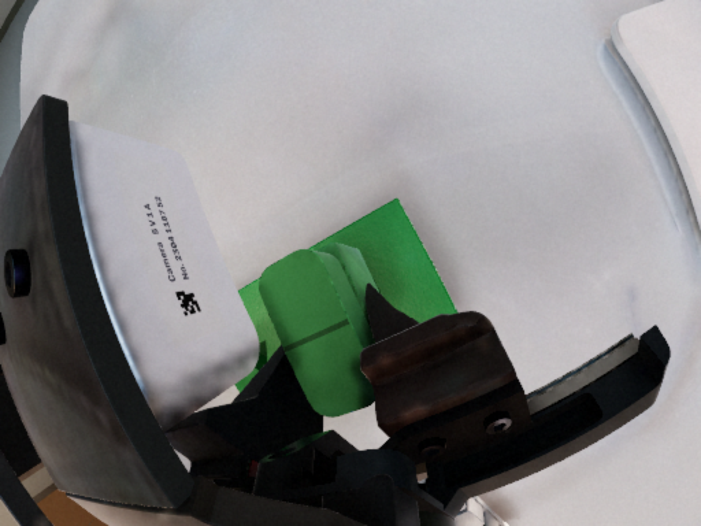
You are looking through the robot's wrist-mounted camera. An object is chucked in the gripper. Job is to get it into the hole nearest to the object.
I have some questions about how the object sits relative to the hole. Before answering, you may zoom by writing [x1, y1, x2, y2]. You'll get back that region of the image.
[260, 210, 500, 450]
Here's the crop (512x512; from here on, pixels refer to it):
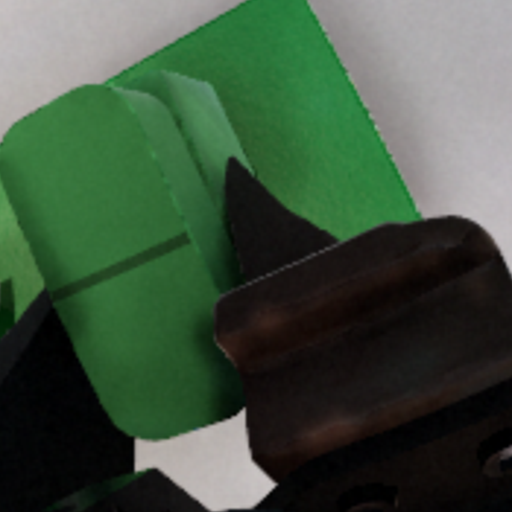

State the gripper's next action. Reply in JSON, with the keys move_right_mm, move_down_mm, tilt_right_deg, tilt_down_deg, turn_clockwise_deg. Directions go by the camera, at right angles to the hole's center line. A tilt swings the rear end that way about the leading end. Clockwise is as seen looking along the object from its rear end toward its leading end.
{"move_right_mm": -2.9, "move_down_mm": 1.5, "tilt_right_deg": 5, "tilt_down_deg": 10, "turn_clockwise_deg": -1}
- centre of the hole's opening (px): (210, 211)
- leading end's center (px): (209, 226)
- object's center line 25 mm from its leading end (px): (177, 241)
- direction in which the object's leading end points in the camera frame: [0.28, 0.04, 0.96]
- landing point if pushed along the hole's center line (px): (221, 206)
